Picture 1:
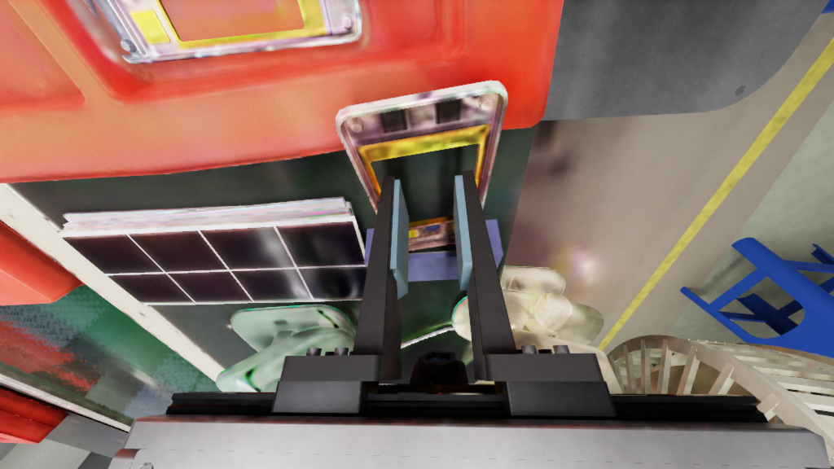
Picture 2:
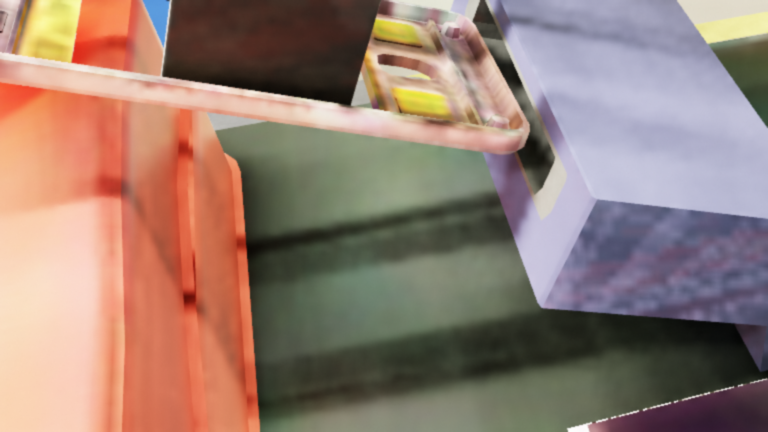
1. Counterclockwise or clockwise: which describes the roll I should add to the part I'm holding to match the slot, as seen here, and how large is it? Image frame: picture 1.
Clockwise, 6°.

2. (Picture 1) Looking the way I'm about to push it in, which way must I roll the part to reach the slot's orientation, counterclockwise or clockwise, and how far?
Clockwise, 6°.

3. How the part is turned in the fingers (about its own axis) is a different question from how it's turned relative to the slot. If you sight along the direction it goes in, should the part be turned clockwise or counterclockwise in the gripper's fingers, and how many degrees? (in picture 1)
Clockwise, 7 degrees

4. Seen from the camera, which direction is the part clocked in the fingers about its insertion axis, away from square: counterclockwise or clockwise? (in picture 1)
counterclockwise

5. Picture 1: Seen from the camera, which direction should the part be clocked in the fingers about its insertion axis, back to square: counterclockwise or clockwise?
clockwise

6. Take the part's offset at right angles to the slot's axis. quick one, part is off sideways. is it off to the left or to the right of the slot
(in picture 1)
to the right

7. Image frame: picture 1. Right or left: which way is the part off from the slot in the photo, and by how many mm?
Right, 2.1 mm
